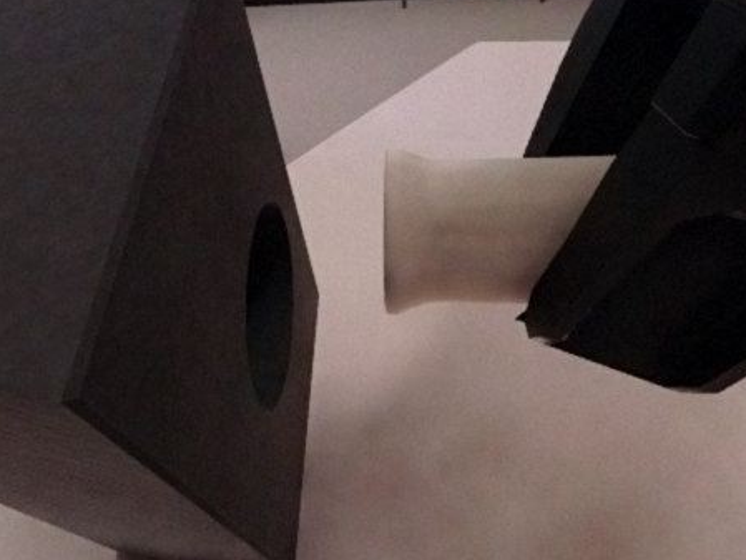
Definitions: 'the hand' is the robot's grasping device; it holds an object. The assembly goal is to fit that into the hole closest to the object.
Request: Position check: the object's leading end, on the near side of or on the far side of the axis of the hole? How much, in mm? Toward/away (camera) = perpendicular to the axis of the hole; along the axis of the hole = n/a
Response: 16 mm to the far side
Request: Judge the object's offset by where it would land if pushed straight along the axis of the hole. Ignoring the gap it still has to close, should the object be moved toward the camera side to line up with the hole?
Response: Yes
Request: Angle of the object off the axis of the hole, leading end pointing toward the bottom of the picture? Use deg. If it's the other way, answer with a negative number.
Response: -1
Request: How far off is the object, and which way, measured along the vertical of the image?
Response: 12 mm toward the top
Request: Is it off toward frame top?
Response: Yes
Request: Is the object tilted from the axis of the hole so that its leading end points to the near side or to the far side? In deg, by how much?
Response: 1° to the near side
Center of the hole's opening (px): [273, 305]
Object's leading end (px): [385, 231]
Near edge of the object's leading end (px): [383, 226]
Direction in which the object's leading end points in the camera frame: [-0.96, -0.01, 0.27]
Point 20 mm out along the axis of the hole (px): [403, 307]
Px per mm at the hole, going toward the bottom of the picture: 6.3
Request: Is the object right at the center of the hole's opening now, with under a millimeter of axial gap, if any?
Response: No
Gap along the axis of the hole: 17 mm
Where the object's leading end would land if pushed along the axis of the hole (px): [293, 232]
